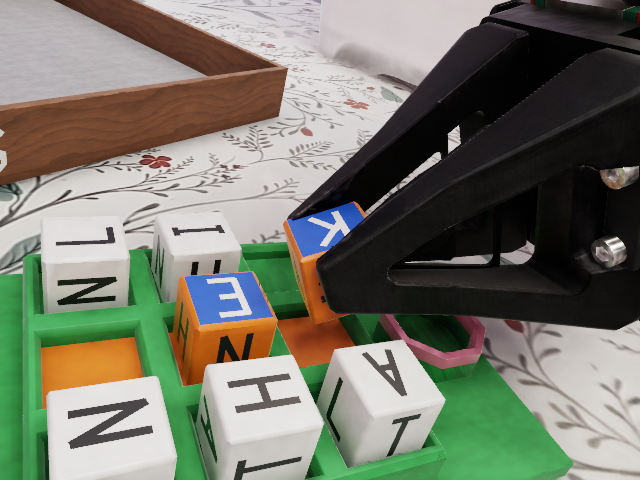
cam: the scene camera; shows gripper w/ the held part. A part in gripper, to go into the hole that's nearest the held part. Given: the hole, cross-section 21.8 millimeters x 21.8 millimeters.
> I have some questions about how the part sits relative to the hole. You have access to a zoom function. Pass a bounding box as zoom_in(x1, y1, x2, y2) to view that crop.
zoom_in(210, 200, 440, 430)
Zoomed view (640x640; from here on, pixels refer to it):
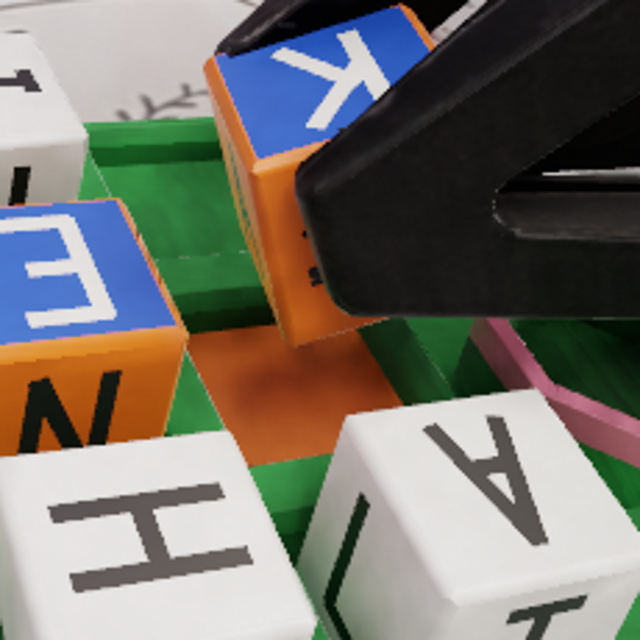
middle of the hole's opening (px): [309, 361]
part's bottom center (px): [365, 257]
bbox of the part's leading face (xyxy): [239, 170, 505, 356]
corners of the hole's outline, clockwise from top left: [162, 296], [362, 275], [462, 429], [245, 464]
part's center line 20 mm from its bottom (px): [333, 77]
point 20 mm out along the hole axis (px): [357, 203]
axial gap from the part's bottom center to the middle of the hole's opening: 17 mm
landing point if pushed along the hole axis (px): [324, 386]

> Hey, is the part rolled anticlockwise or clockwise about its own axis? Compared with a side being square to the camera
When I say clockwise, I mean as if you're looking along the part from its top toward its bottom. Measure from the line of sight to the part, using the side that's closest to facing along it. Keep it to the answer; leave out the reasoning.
anticlockwise

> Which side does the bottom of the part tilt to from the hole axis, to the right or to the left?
right

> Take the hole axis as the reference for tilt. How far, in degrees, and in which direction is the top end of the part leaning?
22° to the left

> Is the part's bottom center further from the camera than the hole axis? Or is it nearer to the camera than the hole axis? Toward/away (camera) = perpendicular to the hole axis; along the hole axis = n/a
nearer

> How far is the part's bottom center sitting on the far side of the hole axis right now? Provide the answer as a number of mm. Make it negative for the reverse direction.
-3

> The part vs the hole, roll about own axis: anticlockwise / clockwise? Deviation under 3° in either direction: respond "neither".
clockwise

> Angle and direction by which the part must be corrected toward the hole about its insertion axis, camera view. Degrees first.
9° counterclockwise

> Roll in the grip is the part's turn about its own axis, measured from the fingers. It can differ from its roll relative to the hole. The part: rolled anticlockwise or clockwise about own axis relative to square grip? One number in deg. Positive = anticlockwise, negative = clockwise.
-6

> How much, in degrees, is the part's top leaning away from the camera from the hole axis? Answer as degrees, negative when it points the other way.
-6

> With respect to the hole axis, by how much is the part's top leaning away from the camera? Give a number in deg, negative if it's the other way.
-6
